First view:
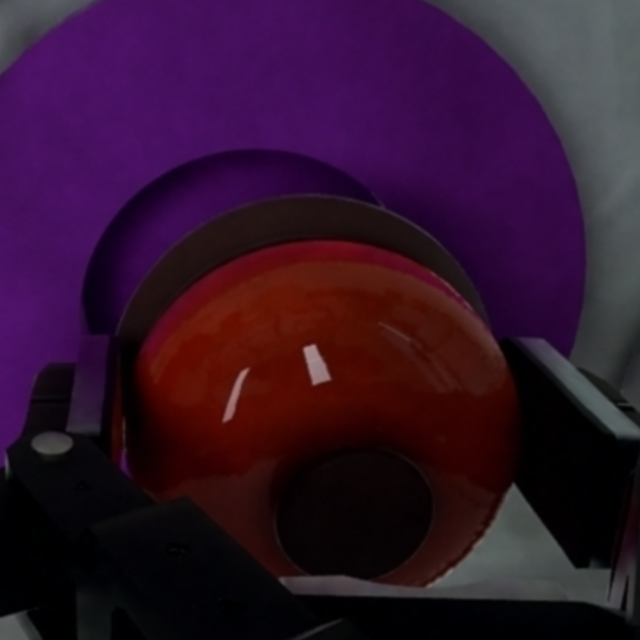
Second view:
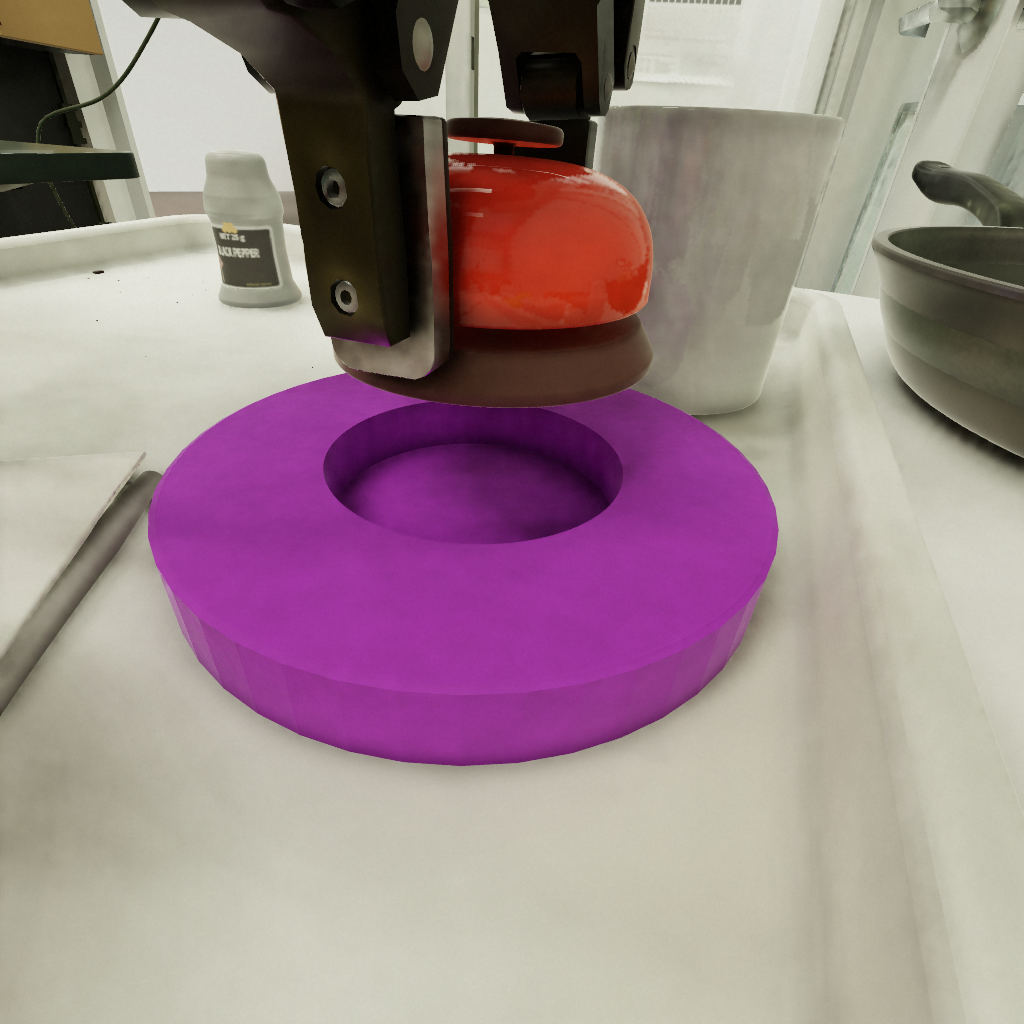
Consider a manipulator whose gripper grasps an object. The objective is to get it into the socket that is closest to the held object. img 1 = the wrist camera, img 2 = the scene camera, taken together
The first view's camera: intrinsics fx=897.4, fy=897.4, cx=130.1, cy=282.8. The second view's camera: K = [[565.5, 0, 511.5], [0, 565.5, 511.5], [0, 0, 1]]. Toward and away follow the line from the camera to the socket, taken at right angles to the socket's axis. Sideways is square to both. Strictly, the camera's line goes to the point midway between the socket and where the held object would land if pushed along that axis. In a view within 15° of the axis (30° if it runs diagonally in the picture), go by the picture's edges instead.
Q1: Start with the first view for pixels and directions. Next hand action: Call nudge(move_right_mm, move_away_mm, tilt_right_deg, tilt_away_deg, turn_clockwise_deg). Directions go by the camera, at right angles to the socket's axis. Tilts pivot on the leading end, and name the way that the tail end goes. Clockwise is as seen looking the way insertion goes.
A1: nudge(-5.1, -3.4, -1, 1, 0)
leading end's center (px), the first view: (295, 378)
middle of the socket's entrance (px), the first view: (247, 318)
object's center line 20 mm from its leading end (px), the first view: (317, 432)
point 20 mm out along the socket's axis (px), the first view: (260, 359)
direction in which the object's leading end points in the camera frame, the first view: [-0.01, -0.35, 0.94]
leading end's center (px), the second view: (493, 352)
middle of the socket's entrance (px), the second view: (475, 457)
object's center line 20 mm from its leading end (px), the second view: (495, 259)
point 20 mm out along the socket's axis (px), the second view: (476, 380)
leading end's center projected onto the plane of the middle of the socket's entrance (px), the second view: (490, 448)
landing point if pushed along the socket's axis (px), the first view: (275, 324)
